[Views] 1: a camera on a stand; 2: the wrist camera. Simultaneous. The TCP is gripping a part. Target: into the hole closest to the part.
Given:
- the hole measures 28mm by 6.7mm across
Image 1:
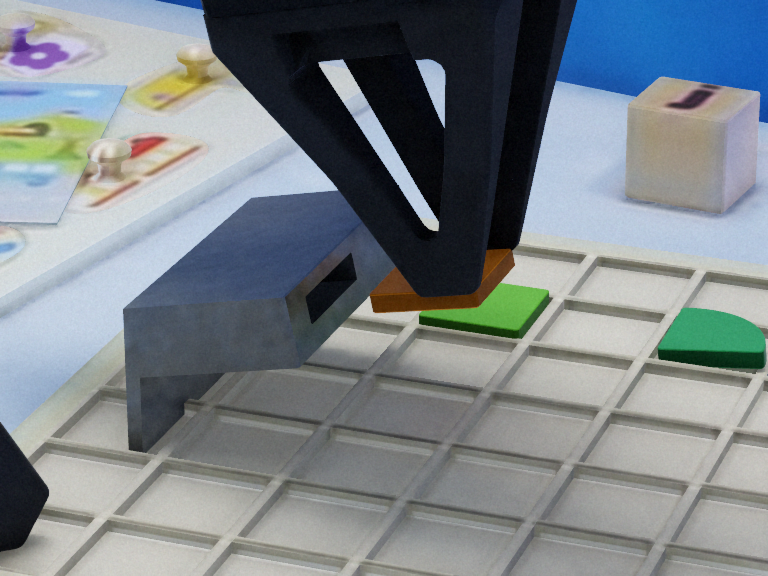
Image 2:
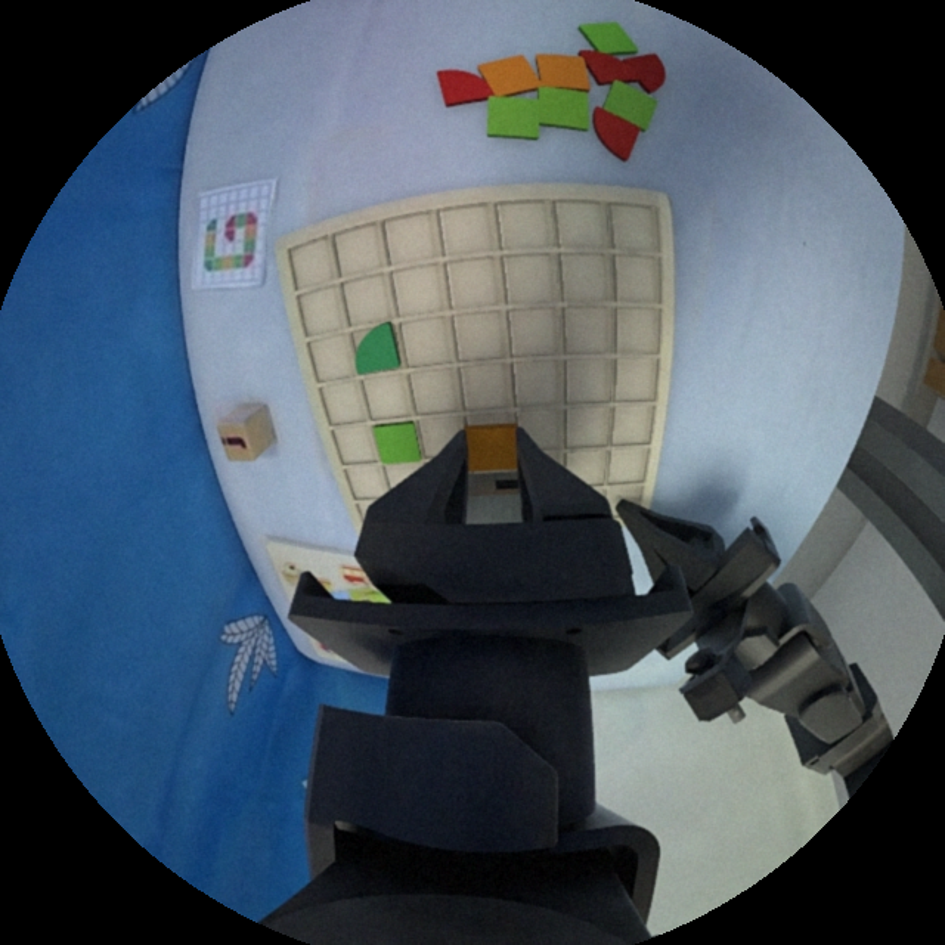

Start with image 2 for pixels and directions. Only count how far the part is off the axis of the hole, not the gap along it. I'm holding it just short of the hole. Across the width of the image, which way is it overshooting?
To the left.
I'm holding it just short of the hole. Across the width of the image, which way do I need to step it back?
To the right.
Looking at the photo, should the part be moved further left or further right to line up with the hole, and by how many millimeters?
Further right, 13 mm
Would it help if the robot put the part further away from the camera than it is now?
No
